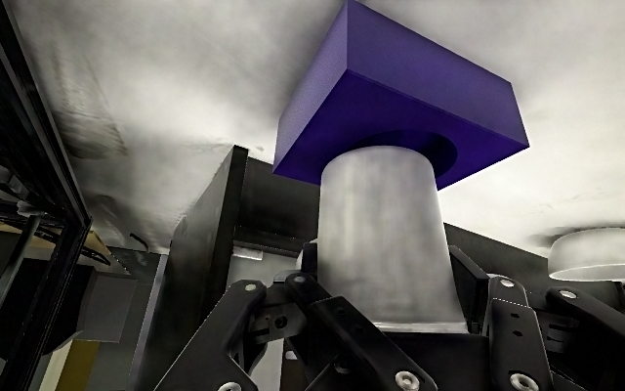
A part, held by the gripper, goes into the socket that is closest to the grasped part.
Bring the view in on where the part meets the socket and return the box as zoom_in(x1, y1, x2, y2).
zoom_in(230, 30, 560, 360)
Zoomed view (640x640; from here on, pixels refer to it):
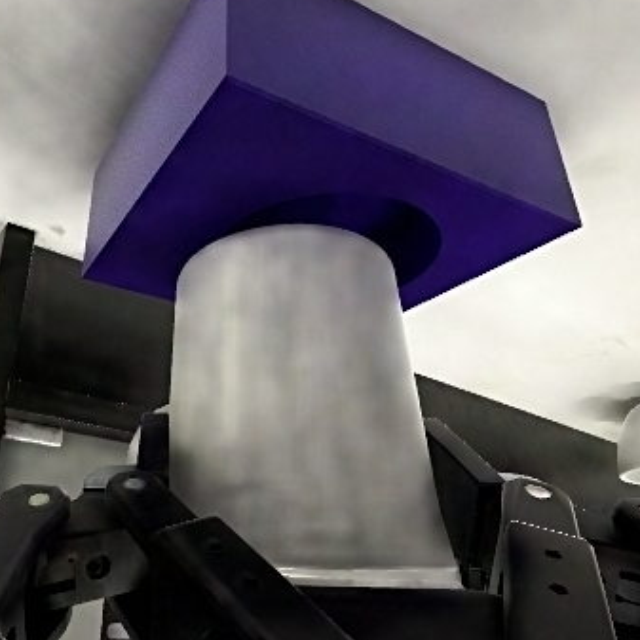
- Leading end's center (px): (280, 273)
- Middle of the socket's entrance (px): (321, 260)
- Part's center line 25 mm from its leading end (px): (285, 350)
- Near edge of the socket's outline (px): (321, 193)
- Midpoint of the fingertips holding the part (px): (282, 437)
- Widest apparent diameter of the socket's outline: 230 px
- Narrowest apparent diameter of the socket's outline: 113 px
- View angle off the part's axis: 63°
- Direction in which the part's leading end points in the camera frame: [0.03, -0.92, 0.38]
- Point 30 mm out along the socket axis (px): (328, 352)
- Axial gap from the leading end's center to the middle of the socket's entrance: 3.5 mm

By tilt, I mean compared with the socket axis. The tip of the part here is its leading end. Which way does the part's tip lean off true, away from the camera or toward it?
Toward

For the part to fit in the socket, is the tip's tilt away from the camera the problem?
No
